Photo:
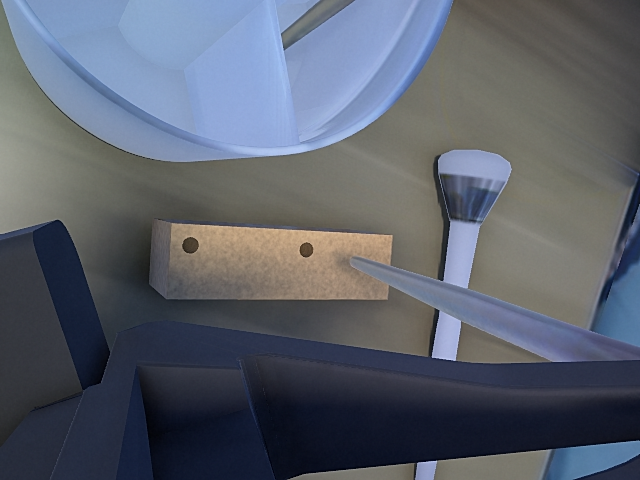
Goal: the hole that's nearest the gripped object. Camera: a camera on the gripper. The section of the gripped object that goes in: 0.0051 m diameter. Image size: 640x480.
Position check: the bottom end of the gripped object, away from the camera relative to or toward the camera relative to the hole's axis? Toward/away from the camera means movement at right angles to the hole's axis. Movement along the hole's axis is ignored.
Away

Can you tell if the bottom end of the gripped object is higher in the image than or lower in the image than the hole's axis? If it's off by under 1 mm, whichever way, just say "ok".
ok

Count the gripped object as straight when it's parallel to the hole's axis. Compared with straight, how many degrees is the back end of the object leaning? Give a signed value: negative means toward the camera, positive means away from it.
-6°

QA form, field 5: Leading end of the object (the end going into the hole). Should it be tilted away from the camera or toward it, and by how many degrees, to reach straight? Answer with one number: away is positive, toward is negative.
-6°

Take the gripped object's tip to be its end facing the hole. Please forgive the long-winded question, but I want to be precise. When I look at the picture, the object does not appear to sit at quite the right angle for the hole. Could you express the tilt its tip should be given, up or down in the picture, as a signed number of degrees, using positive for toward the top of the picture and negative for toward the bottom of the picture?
-3°

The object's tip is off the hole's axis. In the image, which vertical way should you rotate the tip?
Down
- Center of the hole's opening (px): (306, 249)
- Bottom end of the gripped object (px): (353, 261)
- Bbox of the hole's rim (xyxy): [299, 242, 313, 257]
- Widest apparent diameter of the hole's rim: 15 px
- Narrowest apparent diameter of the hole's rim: 14 px
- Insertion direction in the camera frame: [-0.42, -0.07, 0.91]
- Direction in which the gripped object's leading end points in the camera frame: [-0.30, -0.11, 0.95]
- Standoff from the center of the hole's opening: 33 mm
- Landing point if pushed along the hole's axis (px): (313, 252)
